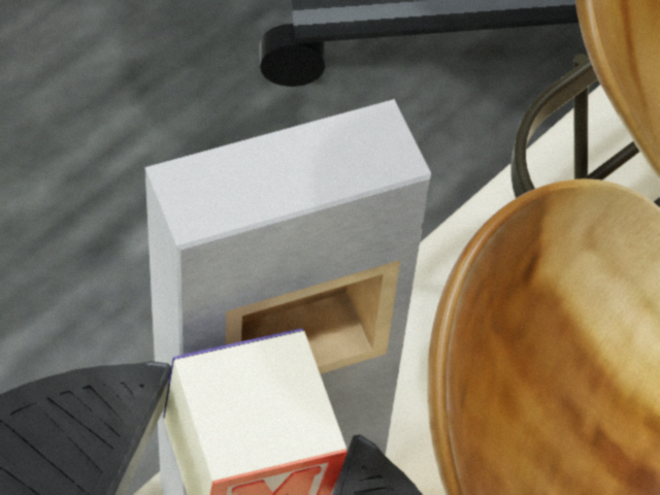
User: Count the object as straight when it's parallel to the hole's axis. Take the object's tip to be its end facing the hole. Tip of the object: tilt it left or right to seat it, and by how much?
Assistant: Left by 3°
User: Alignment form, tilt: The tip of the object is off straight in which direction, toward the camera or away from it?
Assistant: The tip is off straight by 3° toward the camera.
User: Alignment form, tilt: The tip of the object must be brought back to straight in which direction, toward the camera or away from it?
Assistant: The tip must be brought back 3° away from the camera.
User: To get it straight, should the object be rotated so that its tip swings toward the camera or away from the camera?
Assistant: Away from the camera
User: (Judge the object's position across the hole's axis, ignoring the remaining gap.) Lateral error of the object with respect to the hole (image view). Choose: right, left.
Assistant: Left
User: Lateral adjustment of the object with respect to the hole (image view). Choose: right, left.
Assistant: Right
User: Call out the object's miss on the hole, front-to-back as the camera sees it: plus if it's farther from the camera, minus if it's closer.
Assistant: -10 mm
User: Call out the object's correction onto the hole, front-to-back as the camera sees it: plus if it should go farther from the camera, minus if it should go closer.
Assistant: +10 mm
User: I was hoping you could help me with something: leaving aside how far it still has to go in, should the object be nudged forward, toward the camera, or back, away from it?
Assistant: back
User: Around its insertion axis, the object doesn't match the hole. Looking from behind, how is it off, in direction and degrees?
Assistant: Clockwise by 4°
